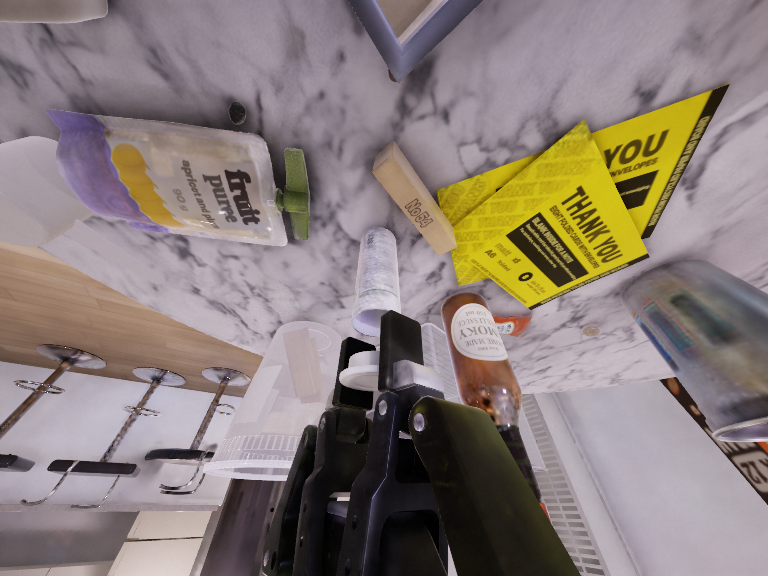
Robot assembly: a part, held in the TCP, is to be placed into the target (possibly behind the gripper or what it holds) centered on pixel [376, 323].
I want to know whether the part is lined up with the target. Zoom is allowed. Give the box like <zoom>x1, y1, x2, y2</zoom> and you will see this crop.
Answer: <zoom>310, 270, 420, 380</zoom>
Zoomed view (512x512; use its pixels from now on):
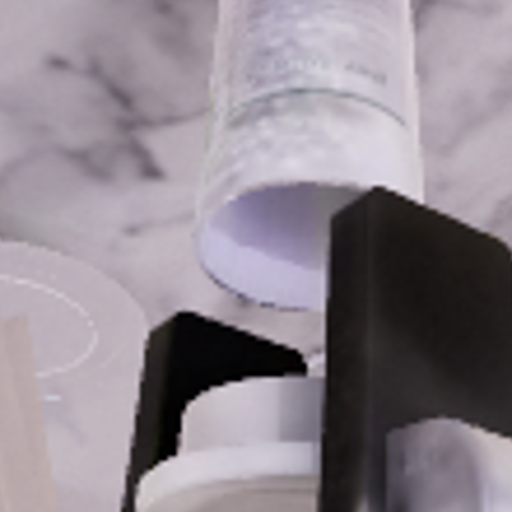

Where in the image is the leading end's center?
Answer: (305, 424)

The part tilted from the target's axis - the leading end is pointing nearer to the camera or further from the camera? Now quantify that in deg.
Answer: 6 degrees nearer

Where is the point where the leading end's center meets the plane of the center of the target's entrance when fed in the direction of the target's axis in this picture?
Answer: (310, 246)

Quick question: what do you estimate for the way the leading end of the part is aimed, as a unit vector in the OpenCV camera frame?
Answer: [0.01, -0.80, 0.61]

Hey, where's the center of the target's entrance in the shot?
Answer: (309, 249)

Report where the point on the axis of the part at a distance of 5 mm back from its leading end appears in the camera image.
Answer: (304, 469)

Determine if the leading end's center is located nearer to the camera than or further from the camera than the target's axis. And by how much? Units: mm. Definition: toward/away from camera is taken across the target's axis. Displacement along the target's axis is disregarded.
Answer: 1 mm nearer

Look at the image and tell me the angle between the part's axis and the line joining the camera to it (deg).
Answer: 70

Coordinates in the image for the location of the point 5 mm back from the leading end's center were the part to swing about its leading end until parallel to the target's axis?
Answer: (304, 467)

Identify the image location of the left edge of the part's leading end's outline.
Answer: (183, 421)
